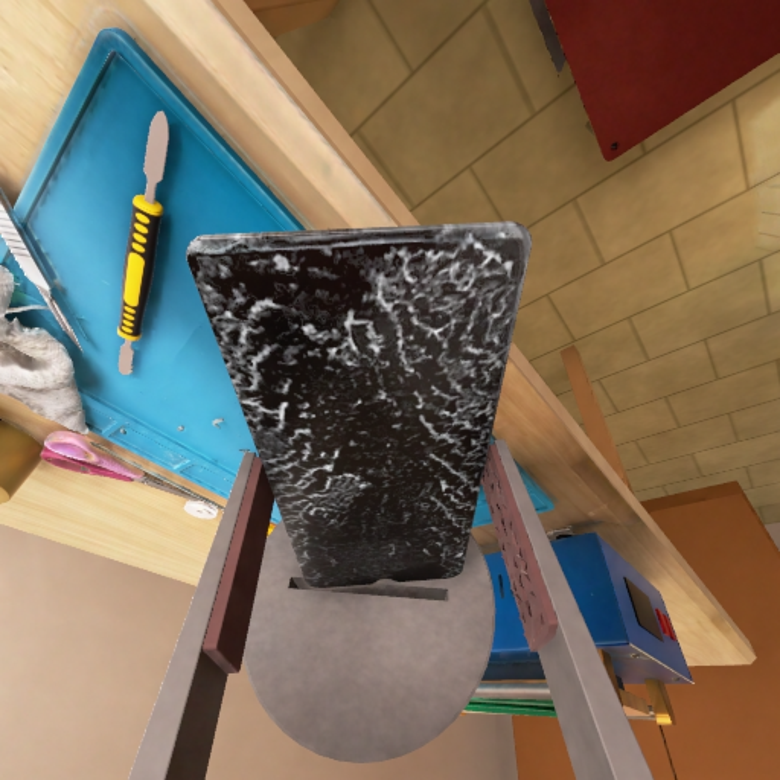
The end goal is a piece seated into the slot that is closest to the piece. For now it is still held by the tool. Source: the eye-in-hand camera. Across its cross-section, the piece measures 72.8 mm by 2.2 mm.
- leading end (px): [385, 581]
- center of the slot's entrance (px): [368, 588]
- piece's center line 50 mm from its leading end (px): [381, 524]
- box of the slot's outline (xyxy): [288, 576, 448, 601]
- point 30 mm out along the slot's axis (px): [363, 566]
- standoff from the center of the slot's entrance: 0.9 mm
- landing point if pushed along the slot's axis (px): [385, 581]
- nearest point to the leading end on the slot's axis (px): [367, 588]
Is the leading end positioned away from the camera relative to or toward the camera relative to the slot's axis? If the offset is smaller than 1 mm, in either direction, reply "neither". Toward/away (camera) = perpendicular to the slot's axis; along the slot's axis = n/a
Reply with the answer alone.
away
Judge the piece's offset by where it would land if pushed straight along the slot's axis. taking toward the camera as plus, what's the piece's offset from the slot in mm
-1.6 mm
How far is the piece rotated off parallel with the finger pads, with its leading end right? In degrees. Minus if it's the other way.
0.6
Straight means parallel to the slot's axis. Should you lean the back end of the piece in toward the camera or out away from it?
toward
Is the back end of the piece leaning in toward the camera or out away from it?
away
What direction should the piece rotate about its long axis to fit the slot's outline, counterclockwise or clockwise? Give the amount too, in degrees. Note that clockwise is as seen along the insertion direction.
clockwise, 8.3°
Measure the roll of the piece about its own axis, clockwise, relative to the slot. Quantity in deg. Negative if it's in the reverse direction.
-8.3
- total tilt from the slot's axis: 7.0°
